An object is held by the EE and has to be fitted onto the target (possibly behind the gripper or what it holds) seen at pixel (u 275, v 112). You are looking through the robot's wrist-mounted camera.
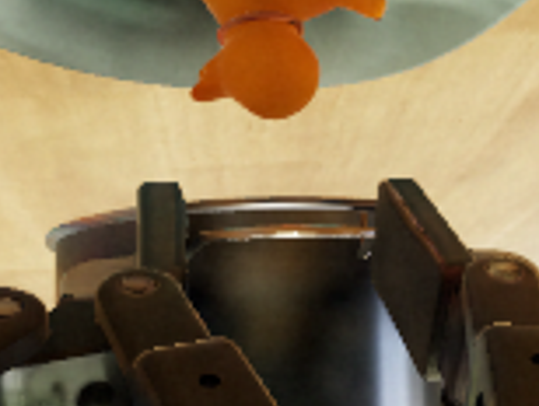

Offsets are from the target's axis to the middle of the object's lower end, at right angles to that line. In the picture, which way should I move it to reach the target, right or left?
right
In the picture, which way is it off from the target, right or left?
left
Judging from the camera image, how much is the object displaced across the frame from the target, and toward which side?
9.8 mm toward the left
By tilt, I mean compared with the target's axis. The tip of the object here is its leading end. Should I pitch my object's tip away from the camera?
Yes.
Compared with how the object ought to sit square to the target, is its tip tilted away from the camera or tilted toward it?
Toward it
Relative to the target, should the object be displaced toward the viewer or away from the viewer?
Toward the viewer
